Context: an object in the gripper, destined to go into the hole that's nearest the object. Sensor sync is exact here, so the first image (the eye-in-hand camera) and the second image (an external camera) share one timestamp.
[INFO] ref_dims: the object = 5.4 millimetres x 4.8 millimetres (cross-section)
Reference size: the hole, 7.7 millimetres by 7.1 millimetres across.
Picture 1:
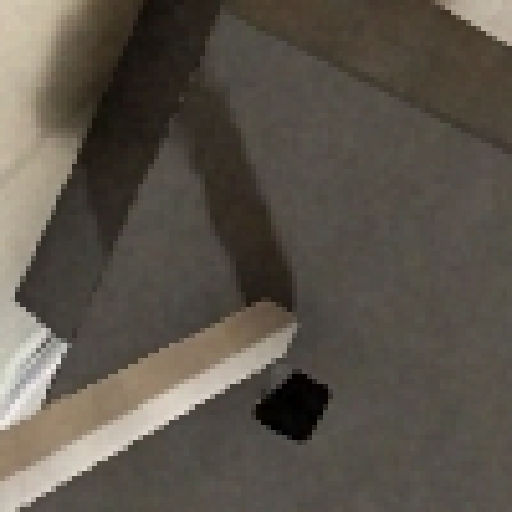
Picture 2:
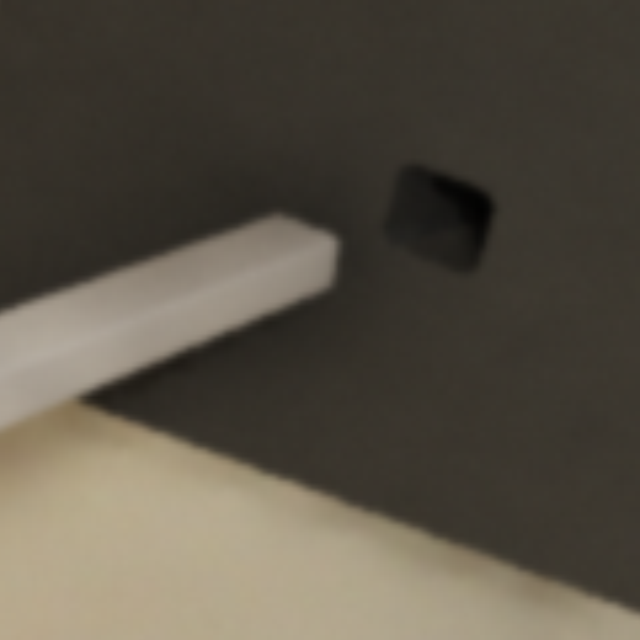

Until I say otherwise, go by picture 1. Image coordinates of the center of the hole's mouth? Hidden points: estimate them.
(291,403)

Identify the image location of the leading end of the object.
(271,328)

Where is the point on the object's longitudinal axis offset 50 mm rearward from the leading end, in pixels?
(70,435)

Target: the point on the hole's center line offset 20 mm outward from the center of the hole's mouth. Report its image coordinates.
(240,453)

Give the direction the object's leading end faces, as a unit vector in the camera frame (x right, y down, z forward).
[0.49, -0.15, 0.86]

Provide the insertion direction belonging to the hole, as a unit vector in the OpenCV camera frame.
[0.42, -0.18, 0.89]

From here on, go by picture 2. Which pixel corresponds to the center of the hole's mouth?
(438,219)

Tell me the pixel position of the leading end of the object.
(300,252)

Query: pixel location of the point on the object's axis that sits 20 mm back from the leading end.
(74,341)

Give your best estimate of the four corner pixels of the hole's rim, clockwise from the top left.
(401,158), (497,195), (475,279), (380,242)

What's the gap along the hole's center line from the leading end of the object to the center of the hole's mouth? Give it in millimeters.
3 mm

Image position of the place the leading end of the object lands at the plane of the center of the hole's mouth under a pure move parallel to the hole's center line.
(328,244)

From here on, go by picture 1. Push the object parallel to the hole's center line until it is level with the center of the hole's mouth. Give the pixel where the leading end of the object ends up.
(278,322)

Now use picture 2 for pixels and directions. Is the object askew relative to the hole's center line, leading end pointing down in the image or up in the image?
up

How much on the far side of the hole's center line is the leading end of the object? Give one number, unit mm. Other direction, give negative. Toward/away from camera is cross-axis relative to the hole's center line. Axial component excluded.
+9

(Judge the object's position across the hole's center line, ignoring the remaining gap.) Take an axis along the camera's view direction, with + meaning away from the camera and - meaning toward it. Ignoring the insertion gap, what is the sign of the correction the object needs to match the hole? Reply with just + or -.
-

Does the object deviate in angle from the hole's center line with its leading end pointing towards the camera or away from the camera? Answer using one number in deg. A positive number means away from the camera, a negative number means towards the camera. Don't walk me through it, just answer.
-3

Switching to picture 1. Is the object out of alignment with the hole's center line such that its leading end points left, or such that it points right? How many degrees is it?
right, 5°

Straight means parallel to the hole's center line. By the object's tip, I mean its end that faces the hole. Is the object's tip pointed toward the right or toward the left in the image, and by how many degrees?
Toward the right, 5°
